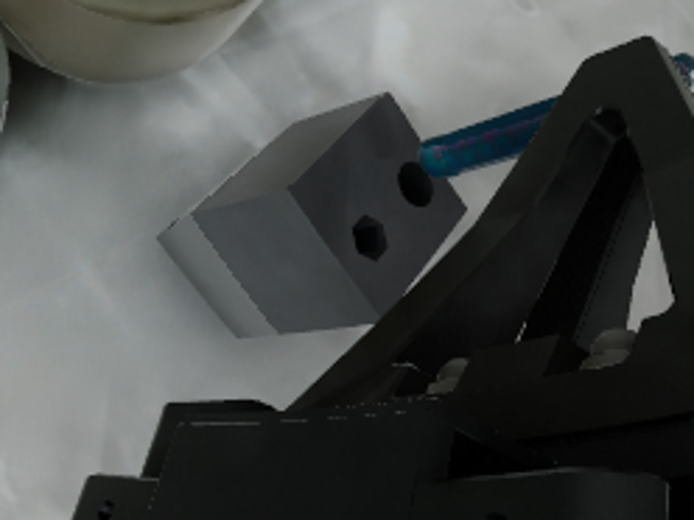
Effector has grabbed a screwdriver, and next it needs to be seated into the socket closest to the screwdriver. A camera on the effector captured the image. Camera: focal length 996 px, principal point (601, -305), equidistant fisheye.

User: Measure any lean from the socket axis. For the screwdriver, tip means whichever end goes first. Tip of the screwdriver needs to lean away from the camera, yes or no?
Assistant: Yes
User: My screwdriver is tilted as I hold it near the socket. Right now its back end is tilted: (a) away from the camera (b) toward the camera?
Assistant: a
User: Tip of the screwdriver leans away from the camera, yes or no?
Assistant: No
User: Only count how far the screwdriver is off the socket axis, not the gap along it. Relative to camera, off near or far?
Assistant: Near
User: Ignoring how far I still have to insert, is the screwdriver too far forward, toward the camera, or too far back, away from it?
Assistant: It's too far forward.
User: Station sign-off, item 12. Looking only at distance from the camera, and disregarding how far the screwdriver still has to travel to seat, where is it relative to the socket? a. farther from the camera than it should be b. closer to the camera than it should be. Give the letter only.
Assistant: b
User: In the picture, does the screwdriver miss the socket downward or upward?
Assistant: It misses upward in the picture.
